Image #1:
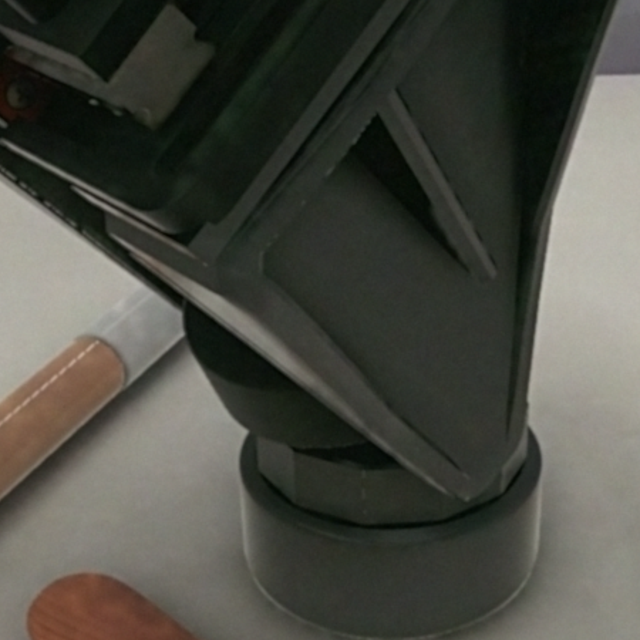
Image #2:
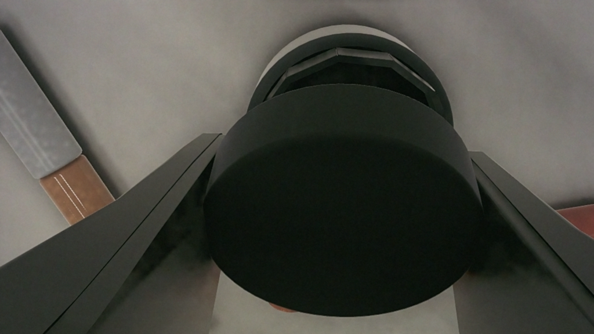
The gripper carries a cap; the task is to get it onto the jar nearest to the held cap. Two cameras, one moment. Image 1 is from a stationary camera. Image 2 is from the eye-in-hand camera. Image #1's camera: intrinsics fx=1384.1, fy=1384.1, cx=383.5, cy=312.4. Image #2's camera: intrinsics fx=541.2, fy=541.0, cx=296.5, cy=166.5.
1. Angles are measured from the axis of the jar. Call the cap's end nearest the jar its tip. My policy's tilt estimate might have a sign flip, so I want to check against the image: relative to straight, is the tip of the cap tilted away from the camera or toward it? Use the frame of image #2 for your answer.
The tip is tilted toward the camera.
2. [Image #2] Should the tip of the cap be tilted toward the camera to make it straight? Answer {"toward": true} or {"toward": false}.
{"toward": false}
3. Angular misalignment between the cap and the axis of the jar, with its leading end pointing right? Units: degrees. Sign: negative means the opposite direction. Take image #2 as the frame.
+6
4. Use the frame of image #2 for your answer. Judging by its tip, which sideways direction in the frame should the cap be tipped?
Left
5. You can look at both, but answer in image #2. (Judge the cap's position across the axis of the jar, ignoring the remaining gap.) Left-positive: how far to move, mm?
-3.1 mm
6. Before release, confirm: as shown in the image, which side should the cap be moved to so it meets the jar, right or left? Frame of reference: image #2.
Right
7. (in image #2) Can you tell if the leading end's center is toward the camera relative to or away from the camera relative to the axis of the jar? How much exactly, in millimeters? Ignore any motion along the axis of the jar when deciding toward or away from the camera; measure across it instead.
1.7 mm away
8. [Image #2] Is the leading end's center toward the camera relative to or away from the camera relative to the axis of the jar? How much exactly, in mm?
1.7 mm away
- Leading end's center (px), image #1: (365, 325)
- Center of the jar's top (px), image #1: (389, 392)
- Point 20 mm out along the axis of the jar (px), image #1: (389, 273)
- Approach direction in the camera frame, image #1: [0.01, 0.88, 0.48]
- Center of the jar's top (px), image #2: (351, 157)
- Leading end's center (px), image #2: (340, 188)
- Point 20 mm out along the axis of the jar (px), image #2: (359, 197)
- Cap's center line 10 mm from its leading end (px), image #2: (339, 229)
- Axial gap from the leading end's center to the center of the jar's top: 11.1 mm
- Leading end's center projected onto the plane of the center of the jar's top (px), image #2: (337, 167)
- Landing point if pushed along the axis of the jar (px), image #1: (366, 390)
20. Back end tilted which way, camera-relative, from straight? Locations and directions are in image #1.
Toward the camera.
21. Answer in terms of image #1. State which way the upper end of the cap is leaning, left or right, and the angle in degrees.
Left, 19 degrees
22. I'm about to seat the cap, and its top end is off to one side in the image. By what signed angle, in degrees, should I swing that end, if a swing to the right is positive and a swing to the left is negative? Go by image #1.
19°
